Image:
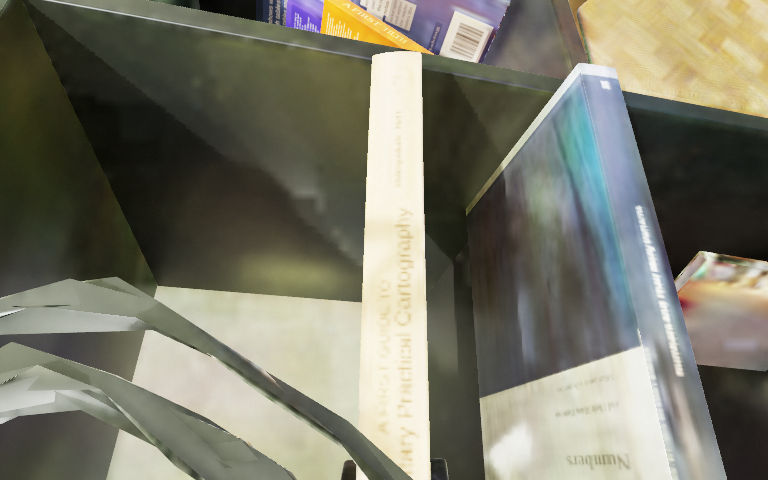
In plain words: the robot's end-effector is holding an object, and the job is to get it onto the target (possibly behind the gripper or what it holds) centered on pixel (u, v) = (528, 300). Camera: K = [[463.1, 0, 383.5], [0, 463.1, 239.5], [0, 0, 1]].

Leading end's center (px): [425, 311]
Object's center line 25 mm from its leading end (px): [383, 311]
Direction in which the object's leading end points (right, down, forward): [1.00, -0.01, -0.08]
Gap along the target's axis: 70.6 mm
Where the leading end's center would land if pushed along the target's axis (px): [534, 319]
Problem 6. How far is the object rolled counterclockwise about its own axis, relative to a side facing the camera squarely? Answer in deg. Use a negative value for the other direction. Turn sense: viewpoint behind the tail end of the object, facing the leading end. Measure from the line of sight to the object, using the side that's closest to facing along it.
+16
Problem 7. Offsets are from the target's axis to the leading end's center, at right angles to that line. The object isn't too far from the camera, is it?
No, it isn't.
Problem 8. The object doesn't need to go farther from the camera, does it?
Yes, it does.
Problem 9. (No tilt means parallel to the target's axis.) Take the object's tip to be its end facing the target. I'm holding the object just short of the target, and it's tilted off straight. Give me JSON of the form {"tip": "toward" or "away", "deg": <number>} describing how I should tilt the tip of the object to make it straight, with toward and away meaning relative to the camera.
{"tip": "away", "deg": 16}
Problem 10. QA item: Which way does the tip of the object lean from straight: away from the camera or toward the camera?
The tip leans 16° toward the camera.
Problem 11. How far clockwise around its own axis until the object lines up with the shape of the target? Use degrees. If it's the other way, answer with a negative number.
-1
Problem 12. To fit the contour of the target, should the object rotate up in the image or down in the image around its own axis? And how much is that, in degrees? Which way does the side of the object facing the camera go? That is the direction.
Up, 1 deg
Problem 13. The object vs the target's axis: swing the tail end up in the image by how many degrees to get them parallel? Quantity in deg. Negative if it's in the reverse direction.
+5
